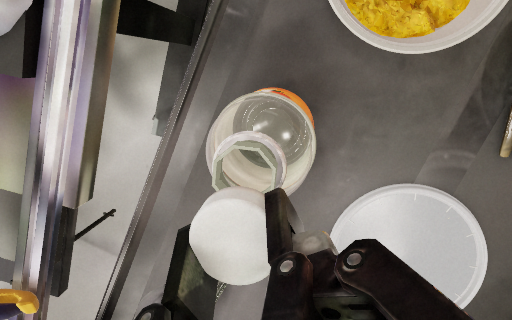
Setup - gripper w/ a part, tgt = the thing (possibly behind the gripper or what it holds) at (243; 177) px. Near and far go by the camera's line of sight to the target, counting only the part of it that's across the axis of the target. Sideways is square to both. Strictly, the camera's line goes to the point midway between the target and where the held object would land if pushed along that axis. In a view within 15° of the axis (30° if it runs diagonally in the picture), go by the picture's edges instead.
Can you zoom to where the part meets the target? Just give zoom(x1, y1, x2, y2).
zoom(110, 90, 340, 320)
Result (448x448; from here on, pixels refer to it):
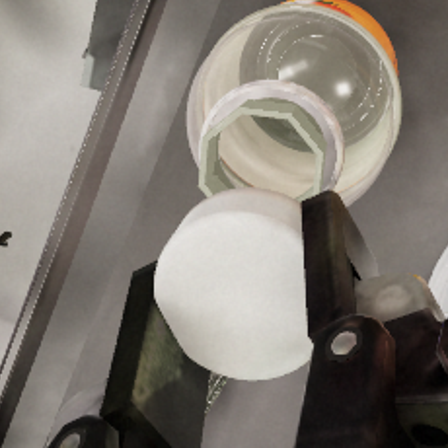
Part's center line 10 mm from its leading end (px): (245, 290)
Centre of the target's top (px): (260, 170)
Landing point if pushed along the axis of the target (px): (270, 233)
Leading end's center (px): (255, 268)
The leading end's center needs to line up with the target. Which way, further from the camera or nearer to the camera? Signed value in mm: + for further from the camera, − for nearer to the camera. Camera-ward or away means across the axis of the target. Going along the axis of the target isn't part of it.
-12.1
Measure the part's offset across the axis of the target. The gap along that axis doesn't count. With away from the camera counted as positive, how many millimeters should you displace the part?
-12.1 mm
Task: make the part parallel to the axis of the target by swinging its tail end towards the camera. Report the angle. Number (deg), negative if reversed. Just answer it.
3
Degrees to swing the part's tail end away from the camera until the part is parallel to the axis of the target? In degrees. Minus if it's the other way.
-3
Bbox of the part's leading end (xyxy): [172, 186, 342, 345]
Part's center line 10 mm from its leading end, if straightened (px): (247, 288)
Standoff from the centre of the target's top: 21.0 mm
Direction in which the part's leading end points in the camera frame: [0.16, -0.26, 0.95]
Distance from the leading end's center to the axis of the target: 14.7 mm
